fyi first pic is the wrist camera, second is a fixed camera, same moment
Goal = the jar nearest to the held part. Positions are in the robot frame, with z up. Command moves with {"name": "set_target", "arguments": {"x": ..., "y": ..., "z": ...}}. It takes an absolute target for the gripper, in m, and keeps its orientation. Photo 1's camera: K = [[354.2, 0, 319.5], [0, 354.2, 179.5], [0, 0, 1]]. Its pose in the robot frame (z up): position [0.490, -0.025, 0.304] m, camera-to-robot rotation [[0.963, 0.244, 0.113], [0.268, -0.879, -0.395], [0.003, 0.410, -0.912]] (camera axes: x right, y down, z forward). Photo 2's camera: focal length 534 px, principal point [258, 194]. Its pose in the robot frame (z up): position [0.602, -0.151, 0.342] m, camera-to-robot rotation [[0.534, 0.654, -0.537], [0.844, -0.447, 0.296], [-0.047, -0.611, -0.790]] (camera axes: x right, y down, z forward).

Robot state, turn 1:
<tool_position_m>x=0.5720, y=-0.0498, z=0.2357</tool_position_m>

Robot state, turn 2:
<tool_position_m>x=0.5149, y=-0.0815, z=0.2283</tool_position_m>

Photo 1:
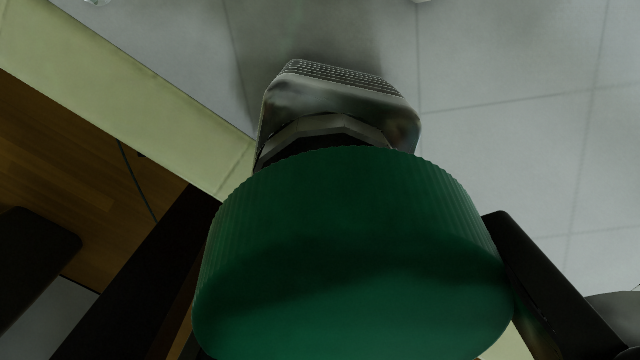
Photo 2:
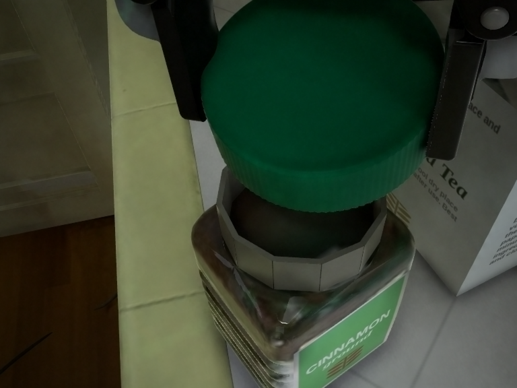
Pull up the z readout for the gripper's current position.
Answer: 0.2283 m
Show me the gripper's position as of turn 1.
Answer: x=0.5720, y=-0.0498, z=0.2357
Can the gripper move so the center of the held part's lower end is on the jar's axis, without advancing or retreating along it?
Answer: {"name": "set_target", "arguments": {"x": 0.5142, "y": -0.0882, "z": 0.2283}}
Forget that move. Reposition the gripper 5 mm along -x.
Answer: {"name": "set_target", "arguments": {"x": 0.5099, "y": -0.0815, "z": 0.2283}}
